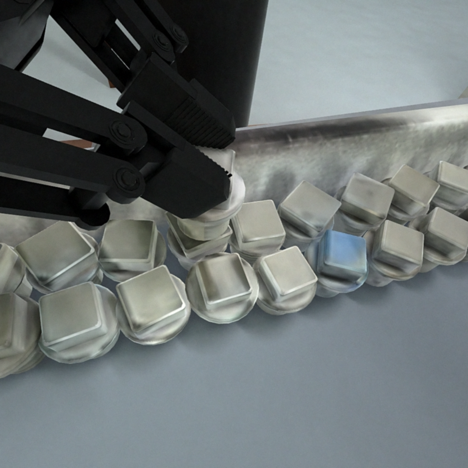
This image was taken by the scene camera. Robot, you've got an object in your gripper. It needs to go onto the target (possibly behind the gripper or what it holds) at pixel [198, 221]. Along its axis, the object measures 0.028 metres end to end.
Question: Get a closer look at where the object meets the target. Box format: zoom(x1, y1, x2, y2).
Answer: zoom(120, 140, 260, 280)
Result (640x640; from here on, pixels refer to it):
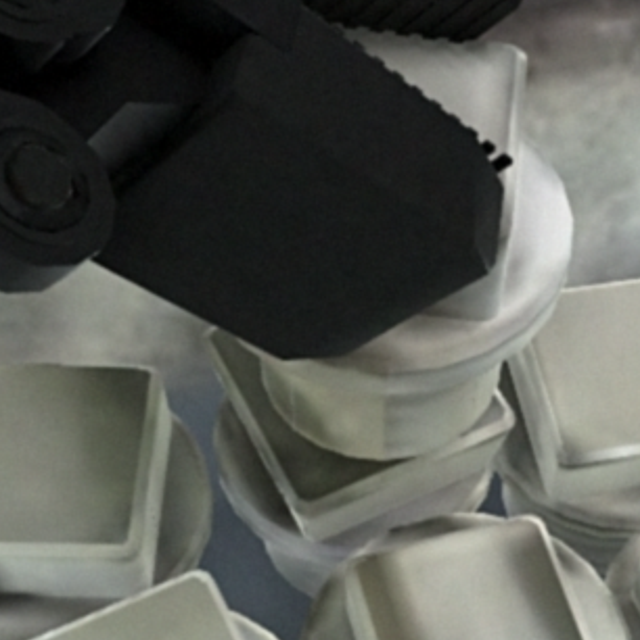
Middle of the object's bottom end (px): (381, 364)
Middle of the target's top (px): (357, 373)
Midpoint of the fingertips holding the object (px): (468, 157)
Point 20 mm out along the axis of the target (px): (356, 220)
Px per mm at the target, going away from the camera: 9.5
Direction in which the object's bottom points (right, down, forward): [-0.10, 0.53, 0.84]

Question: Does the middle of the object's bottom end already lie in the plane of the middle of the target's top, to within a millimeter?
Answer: No
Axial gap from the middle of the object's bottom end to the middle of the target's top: 5.0 mm
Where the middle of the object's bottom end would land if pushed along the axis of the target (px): (380, 397)

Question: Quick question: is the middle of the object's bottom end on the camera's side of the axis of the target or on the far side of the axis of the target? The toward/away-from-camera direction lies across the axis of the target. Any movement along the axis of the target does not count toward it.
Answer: Camera's side

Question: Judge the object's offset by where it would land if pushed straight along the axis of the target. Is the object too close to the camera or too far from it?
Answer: Too close
